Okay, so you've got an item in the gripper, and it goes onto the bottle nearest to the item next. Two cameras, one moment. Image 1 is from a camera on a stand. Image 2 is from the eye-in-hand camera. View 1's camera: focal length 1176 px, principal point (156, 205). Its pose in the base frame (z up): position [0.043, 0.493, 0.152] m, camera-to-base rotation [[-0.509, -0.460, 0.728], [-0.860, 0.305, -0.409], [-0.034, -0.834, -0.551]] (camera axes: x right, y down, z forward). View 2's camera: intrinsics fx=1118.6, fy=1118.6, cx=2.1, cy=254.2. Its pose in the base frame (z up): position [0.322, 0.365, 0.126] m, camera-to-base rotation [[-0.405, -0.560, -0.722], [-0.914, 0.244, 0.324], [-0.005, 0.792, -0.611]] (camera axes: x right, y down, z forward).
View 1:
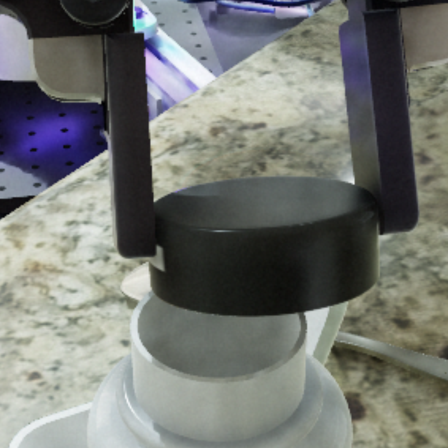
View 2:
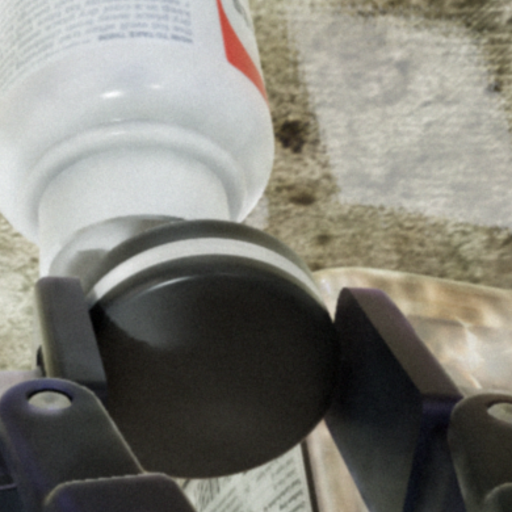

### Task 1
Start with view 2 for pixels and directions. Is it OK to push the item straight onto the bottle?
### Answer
Not yet. Tilt the item's rear end 3 degrees left and 20 degrees farther from the camera, pivoting on its leading end. Shift the item 0.80 cm left and 0.18 cm closer to the camera. Then push it straight on.
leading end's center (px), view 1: (264, 279)
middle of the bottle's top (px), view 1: (217, 323)
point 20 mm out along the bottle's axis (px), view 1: (217, 232)
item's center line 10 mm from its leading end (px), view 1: (260, 224)
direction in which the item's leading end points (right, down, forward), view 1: [0.08, 0.97, 0.24]
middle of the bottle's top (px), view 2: (137, 276)
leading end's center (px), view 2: (193, 326)
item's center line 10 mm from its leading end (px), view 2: (201, 366)
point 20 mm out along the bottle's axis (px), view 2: (146, 383)
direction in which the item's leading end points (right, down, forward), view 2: [0.01, -0.54, 0.84]
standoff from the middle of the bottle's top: 0.93 cm
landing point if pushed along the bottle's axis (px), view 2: (187, 278)
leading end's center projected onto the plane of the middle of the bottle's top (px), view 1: (263, 320)
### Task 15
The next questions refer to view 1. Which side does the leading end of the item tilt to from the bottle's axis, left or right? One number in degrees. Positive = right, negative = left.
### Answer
+4
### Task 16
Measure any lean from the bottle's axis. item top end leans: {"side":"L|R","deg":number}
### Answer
{"side":"L","deg":4}
